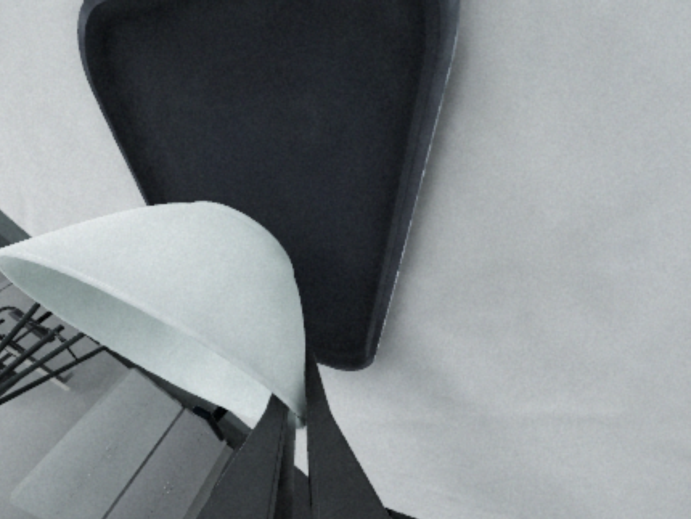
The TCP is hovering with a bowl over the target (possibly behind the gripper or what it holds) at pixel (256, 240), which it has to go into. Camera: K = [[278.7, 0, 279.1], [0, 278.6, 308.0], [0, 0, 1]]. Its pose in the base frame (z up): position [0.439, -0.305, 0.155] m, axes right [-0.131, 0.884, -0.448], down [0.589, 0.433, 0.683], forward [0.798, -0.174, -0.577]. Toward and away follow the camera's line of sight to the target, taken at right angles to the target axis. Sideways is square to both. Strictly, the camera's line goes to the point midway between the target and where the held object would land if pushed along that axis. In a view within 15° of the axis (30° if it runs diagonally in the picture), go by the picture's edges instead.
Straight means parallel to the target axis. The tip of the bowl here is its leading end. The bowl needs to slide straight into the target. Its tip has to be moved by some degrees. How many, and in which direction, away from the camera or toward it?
6 degrees, away from the camera.

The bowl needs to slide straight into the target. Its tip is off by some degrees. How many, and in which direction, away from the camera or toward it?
6 degrees, toward the camera.

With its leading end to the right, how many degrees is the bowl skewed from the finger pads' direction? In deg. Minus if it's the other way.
21

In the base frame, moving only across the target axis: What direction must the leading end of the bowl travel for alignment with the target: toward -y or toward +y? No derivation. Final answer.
-y

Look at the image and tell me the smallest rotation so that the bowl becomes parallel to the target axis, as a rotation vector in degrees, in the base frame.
[4, -10, 0]

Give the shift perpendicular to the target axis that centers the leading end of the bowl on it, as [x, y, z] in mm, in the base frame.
[10.9, -3.2, 0.0]

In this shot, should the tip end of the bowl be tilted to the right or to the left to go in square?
It should be tilted to the right.

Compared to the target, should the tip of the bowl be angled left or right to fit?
Right.

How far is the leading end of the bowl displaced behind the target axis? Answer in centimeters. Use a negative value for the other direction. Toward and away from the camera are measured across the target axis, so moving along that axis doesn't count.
-1.11
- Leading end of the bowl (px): [234, 257]
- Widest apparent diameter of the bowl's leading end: 136 px
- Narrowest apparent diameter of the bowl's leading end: 70 px
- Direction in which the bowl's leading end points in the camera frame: [0.39, -0.80, 0.45]
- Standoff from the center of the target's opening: 2.81 cm
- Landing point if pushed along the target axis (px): [262, 227]
